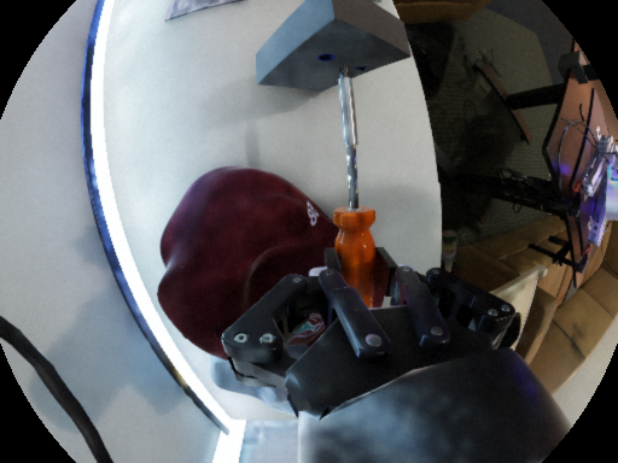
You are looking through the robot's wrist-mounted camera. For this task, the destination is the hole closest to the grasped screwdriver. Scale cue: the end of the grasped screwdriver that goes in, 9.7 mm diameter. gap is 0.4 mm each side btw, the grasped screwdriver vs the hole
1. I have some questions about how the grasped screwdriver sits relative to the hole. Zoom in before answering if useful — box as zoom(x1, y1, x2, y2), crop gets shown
zoom(260, 0, 390, 130)
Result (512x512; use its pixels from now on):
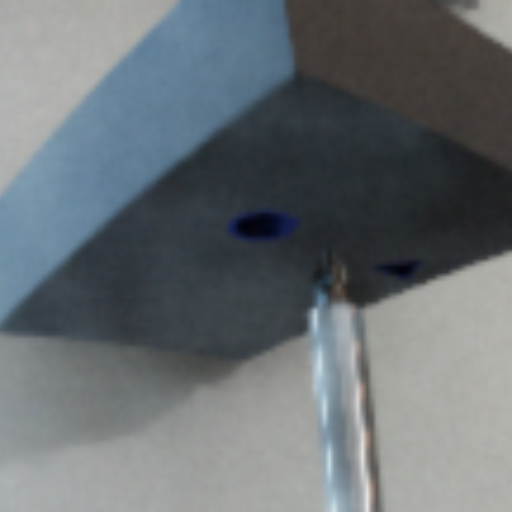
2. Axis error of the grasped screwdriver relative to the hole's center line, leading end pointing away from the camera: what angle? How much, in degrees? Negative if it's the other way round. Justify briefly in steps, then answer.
If it were straight, the grasped screwdriver would be seen about 64° from end-on
It's seen about 64° from end-on
Its rear end leans 64 - 64 = 0°
=> 0
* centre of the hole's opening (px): (262, 226)
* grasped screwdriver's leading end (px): (327, 252)
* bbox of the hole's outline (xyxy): [234, 213, 291, 238]
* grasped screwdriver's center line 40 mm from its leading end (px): (349, 457)
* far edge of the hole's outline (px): (265, 238)
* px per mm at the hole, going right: 5.6
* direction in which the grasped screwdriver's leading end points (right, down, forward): [-0.08, -0.96, -0.28]
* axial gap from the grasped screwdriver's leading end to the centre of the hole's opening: 7.3 mm
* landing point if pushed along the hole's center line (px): (323, 218)
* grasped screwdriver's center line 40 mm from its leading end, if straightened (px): (348, 457)
